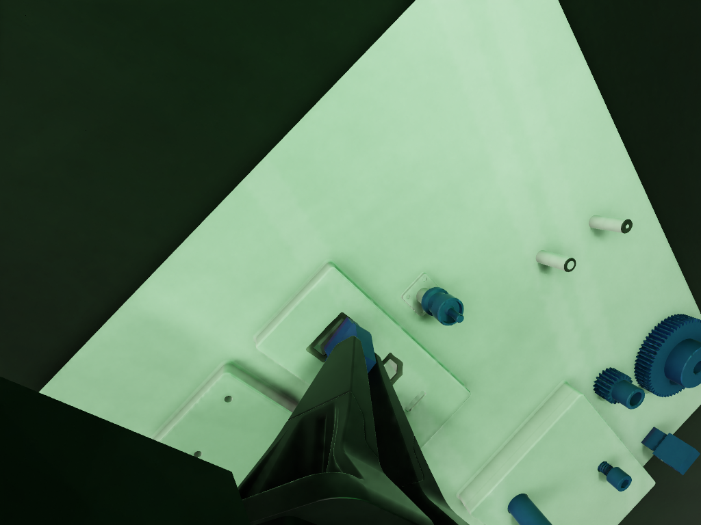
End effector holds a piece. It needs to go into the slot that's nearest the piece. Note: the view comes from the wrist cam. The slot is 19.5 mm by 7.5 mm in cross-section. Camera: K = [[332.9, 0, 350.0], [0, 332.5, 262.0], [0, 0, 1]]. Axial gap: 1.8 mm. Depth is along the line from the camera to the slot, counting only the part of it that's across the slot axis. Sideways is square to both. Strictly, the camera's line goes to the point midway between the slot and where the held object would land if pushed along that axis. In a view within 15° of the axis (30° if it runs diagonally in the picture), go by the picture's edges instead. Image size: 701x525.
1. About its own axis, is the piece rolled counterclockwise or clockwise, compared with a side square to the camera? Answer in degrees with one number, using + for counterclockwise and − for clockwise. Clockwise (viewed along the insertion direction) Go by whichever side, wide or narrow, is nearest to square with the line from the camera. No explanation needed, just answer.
25

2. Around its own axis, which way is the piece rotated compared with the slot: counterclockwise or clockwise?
counterclockwise

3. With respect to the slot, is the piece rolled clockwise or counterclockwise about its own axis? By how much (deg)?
8 degrees counterclockwise

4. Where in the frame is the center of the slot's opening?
[332, 337]

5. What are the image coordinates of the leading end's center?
[340, 335]

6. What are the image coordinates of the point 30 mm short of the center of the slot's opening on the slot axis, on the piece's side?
[351, 373]

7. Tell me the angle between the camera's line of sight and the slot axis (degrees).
31

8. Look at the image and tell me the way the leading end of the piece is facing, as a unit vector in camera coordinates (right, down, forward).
[-0.33, -0.30, 0.90]

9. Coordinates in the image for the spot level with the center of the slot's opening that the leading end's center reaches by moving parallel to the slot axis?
[339, 333]
